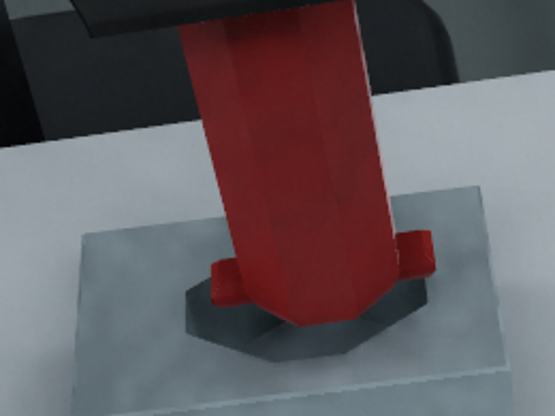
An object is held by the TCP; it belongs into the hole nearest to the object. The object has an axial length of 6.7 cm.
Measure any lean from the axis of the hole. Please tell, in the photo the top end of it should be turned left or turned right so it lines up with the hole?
right

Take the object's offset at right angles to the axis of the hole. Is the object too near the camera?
Yes

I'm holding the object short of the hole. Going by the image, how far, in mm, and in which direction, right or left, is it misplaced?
3.0 mm, right

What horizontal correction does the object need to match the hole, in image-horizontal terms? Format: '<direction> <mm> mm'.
left 3.0 mm

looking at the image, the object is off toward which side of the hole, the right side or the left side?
the right side

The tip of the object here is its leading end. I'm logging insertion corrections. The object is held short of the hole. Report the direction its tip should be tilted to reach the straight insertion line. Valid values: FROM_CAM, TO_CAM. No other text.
FROM_CAM
